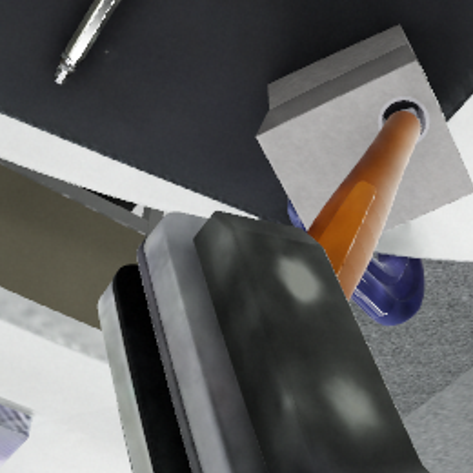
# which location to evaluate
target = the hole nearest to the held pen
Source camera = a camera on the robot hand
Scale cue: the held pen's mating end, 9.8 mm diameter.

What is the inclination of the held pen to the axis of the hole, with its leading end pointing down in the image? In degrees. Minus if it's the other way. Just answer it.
-1
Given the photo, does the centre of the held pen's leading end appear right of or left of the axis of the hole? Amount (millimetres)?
Right, 2.1 mm
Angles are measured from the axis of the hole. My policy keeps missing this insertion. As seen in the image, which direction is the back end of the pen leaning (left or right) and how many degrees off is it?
Left, 12 degrees
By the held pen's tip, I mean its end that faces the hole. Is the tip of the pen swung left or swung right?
It's swung right.
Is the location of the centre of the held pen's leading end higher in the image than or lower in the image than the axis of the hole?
Higher
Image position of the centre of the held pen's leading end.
(411, 112)
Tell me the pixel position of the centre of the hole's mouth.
(403, 121)
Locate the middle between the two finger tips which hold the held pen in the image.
(194, 262)
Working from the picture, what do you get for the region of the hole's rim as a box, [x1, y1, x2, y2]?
[381, 100, 425, 143]
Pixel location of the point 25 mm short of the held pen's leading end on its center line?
(399, 134)
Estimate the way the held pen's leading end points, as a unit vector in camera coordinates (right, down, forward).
[0.30, -0.38, 0.88]
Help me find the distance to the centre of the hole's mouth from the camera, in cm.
21.1 cm
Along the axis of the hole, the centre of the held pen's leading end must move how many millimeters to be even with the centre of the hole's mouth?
Can't tell exactly when looking along the axis: roughly 0 to 18 mm. A look from the side would settle it.
